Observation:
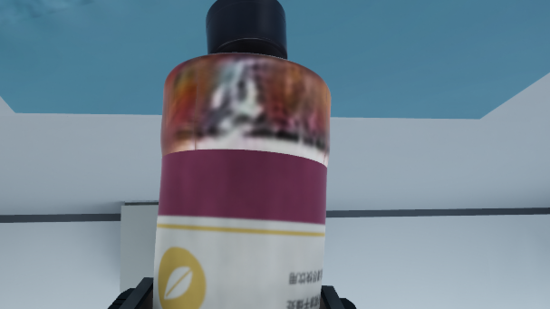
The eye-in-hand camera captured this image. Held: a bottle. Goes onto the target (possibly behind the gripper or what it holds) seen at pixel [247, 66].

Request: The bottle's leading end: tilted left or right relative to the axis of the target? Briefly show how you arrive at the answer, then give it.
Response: Leading end at [247, 85]
50 mm back along its center line: [240, 215]
If it were straight, that would be at [253, 211]
The difference has a component of 13.3 px left
At about 2.64 px/mm, that's 13.3 / 2.64 = 5.0 mm
Its rear end leans asin(5.0 / 50) = 6° that way, so its leading end points right
Answer: right
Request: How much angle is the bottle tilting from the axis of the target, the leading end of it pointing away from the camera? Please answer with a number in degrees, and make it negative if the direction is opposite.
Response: -12
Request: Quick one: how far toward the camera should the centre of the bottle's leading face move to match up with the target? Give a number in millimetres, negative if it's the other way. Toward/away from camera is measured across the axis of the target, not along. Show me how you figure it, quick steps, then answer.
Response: Leading end at [247, 85], target at [247, 66]
Gap along the axis ≈ 5.8 mm
Pushed straight on, it lands at [247, 71]
Its miss has a component of 5.0 px away from the camera
Scale that way ≈ 1.67 px/mm
Offset = 5.0 / 1.67 = 3.0 mm
Answer: 3.0
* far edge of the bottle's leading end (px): [250, 110]
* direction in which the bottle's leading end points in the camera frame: [0.06, -1.00, -0.06]
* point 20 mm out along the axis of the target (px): [250, 115]
